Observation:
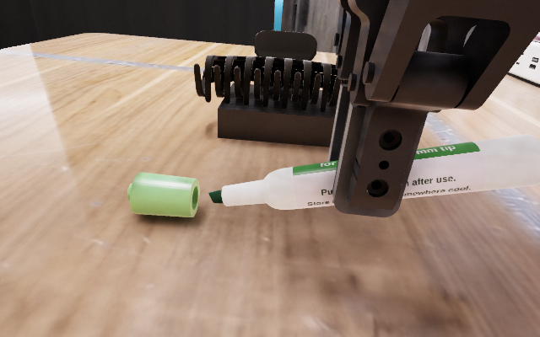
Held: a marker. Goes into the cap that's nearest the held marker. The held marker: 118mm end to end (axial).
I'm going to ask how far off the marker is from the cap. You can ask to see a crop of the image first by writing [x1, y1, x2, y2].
[180, 130, 310, 260]
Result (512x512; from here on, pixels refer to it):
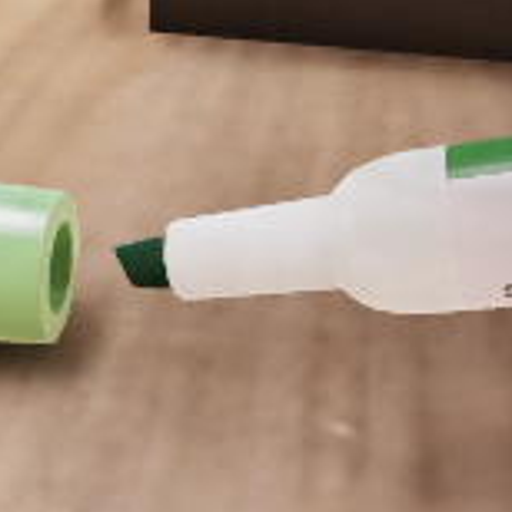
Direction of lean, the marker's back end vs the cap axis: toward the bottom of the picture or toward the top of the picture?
up
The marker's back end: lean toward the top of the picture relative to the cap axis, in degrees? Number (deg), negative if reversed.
+12
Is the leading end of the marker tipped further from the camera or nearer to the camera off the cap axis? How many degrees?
further, 8°
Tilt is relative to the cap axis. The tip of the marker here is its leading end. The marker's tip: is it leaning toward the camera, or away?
away
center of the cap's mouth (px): (60, 267)
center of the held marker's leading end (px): (113, 260)
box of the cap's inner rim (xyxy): [48, 221, 71, 314]
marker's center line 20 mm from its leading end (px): (306, 237)
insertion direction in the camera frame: [-1.00, -0.09, 0.03]
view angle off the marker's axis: 72°
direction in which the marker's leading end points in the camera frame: [-0.98, 0.13, 0.14]
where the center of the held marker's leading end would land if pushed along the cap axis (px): (58, 255)
